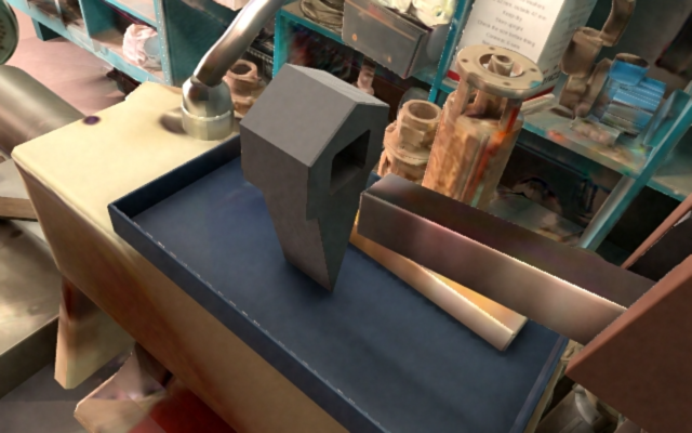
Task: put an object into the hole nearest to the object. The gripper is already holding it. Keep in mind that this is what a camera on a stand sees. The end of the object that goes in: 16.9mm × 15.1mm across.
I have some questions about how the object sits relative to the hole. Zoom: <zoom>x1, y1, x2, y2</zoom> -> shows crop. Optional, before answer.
<zoom>250, 50, 600, 400</zoom>
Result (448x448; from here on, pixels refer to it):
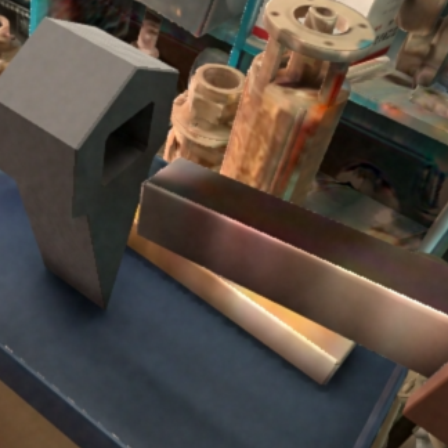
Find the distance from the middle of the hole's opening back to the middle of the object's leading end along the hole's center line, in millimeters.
10
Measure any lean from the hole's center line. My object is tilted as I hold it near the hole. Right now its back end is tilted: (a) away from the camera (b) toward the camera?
b
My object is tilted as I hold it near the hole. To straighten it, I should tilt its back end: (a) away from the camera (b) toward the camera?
a
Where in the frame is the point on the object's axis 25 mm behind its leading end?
(250, 237)
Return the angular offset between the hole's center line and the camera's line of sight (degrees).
66
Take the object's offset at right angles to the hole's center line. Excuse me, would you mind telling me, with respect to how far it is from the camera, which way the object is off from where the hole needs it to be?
Too far from the camera
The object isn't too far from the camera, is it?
Yes, it is.
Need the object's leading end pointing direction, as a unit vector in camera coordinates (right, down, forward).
[-0.81, -0.39, 0.44]
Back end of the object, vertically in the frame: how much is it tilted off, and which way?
7°, up
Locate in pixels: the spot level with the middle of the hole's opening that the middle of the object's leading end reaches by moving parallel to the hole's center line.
(122, 173)
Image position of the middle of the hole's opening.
(127, 144)
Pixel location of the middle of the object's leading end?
(155, 194)
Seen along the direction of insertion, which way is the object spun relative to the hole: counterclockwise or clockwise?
It's spun clockwise.
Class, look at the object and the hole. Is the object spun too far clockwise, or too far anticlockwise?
clockwise
